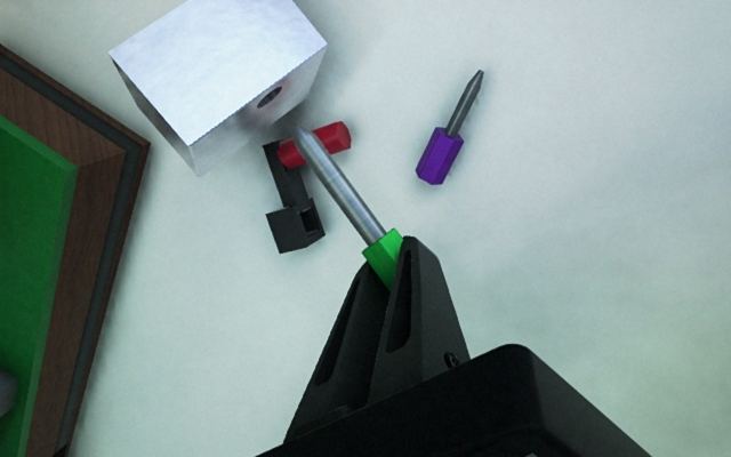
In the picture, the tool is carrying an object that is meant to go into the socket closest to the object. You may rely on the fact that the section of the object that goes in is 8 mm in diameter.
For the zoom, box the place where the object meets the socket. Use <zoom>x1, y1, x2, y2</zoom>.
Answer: <zoom>230, 40, 390, 200</zoom>
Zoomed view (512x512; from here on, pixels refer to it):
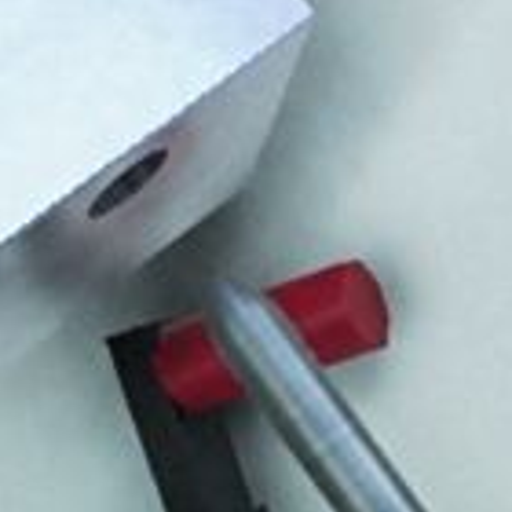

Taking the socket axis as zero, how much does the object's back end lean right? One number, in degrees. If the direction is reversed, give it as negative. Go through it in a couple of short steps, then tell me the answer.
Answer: Leading end at [212, 281]
20 mm back along its center line: [323, 433]
If it were straight, that would be at [334, 426]
The difference has a component of 11.9 px left
At about 9.39 px/mm, that's 11.9 / 9.39 = 1.3 mm
Its back end leans asin(1.3 / 20) = 4° that way, so its leading end points right
Answer: -4

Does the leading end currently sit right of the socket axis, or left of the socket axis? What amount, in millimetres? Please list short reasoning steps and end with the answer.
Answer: Leading end at [212, 281], socket at [127, 183]
Gap along the axis ≈ 13.5 mm
Pushed straight in, it lands at [129, 181]
Its miss has a component of 2.6 px right
Scale that way ≈ 9.48 px/mm
Offset = 2.6 / 9.48 = 0.3 mm
Answer: 0.3 mm right
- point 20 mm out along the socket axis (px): [250, 331]
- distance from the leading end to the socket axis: 0.6 mm
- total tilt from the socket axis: 6°
